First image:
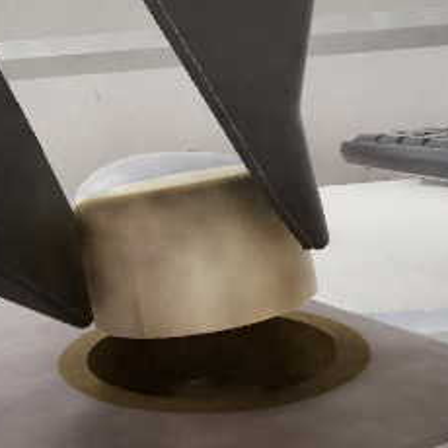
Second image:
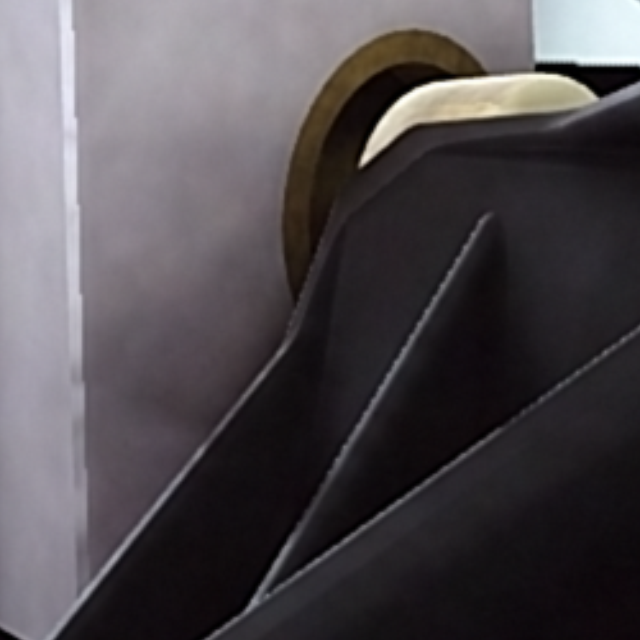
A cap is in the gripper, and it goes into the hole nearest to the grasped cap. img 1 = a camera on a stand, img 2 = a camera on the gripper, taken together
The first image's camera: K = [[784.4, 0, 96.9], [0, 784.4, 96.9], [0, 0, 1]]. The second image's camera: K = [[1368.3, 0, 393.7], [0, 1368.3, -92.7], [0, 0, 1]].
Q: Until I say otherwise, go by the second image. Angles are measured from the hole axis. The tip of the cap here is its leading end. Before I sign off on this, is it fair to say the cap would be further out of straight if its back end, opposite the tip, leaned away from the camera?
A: No
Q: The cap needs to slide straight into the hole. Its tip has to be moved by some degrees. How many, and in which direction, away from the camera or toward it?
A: 5 degrees, toward the camera.
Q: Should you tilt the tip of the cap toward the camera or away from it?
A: toward
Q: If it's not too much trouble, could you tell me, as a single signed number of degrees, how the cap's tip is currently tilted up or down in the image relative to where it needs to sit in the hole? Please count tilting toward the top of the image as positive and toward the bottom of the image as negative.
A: -5°
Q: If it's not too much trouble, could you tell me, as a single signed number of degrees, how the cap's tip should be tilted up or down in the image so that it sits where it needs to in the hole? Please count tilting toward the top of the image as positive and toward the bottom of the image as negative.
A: +5°
